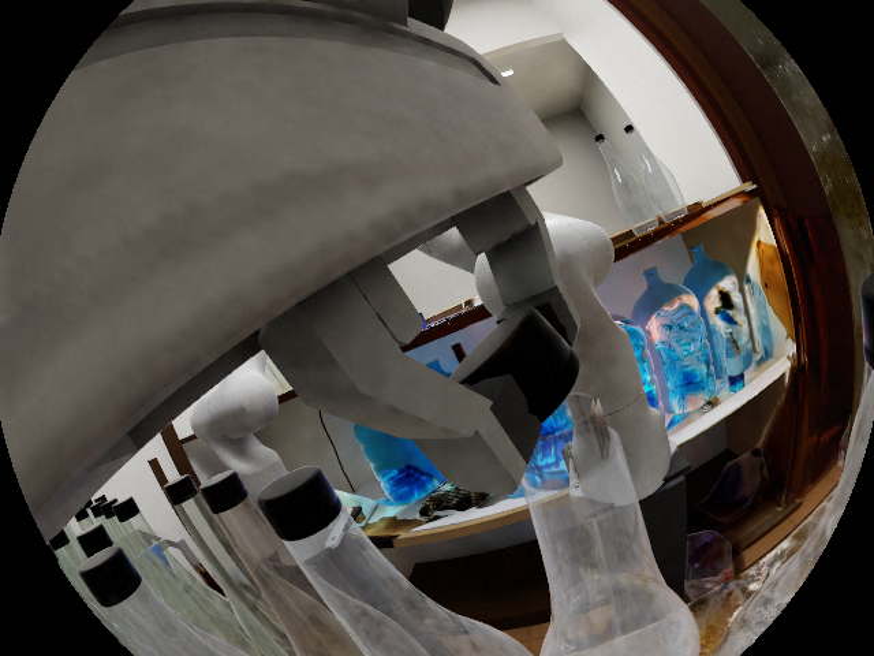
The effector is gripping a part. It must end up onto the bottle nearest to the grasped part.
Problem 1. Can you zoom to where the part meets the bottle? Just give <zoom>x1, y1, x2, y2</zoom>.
<zoom>450, 310, 630, 490</zoom>
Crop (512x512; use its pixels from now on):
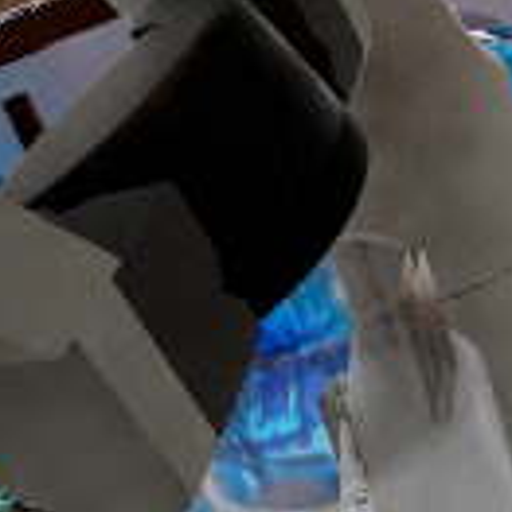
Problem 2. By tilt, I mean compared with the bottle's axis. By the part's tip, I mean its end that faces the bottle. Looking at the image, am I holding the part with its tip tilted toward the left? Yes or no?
No
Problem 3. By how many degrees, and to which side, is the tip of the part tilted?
20.5° to the right
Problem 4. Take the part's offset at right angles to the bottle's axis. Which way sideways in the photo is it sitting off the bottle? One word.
left
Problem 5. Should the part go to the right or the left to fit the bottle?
It should go to the right.
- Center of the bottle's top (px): [296, 296]
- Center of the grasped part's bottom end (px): [236, 244]
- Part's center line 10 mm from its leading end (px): [161, 167]
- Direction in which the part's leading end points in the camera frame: [0.71, 0.71, 0.00]
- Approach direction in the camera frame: [0.41, 0.91, 0.01]
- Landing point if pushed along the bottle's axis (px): [262, 312]
